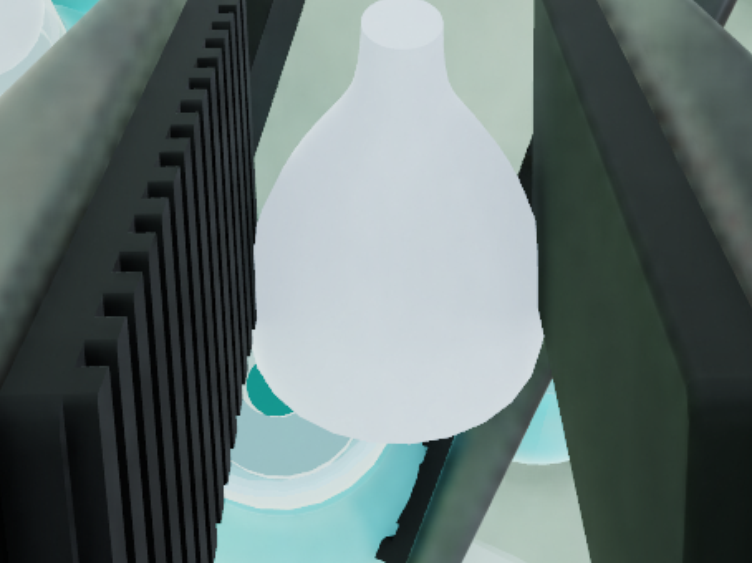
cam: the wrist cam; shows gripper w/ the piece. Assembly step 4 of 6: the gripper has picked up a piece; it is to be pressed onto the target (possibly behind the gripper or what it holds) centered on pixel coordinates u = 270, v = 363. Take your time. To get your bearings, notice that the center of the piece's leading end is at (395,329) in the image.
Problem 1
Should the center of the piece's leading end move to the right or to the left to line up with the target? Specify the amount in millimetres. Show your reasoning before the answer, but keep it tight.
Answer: Leading end at (395,329), target at (270,363)
Gap along the axis ≈ 9.5 mm
Pushed straight on, it lands at (392,346)
Its miss has a component of 122.3 px to the right
Scale that way ≈ 13.94 px/mm
Offset = 122.3 / 13.94 = 8.8 mm
Answer: left, 8.8 mm

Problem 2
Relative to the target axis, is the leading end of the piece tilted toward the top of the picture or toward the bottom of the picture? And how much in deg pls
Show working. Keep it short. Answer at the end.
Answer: Leading end at (395,329)
20 mm back along its center line: (401,103)
If it were straight, that would be at (403,282)
The difference has a component of 191.2 px toward the top of the picture
At about 17.22 px/mm, that's 191.2 / 17.22 = 11.1 mm
Its top leans asin(11.1 / 20) = 34° that way, so its leading end points toward the bottom of the picture
Answer: down, 34 degrees

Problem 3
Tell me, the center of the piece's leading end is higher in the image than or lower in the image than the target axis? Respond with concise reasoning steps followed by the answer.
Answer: Leading end at (395,329), target at (270,363)
Gap along the axis ≈ 9.5 mm
Pushed straight on, it lands at (392,346)
Its miss has a component of 17.1 px toward the top of the picture
Scale that way ≈ 13.83 px/mm
Offset = 17.1 / 13.83 = 1.2 mm
Answer: higher
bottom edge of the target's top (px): (269,497)
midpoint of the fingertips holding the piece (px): (393,145)
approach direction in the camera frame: [-0.03, 0.12, 0.99]
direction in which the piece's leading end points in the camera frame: [-0.02, 0.65, 0.76]
